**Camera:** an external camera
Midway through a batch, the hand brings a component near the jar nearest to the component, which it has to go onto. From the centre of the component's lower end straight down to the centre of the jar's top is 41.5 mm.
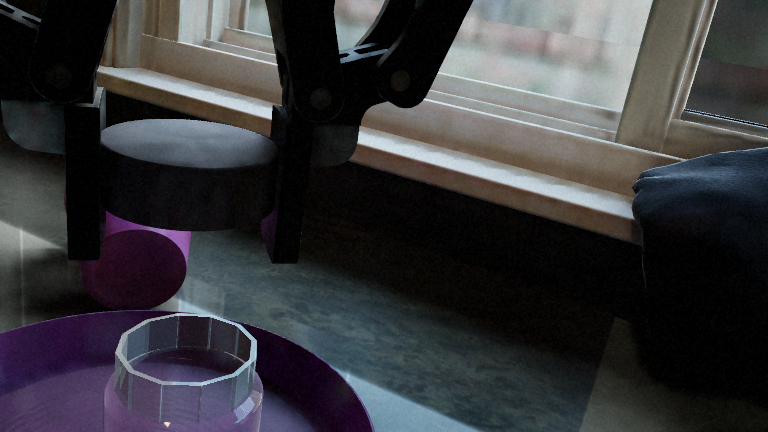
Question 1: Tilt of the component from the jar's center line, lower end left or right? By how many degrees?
Right, 1°
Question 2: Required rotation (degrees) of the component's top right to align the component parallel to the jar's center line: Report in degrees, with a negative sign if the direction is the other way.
1
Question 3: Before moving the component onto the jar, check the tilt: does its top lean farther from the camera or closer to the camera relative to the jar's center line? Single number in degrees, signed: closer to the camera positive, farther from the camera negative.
1
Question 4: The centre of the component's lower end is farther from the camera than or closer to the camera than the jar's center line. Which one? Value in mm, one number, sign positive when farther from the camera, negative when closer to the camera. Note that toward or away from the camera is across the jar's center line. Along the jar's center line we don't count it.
2.5
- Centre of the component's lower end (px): (189, 198)
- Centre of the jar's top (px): (189, 346)
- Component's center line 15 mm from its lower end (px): (191, 140)
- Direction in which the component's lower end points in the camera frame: [-0.15, 0.92, 0.35]
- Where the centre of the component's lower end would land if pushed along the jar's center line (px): (180, 341)
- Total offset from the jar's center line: 3.5 mm
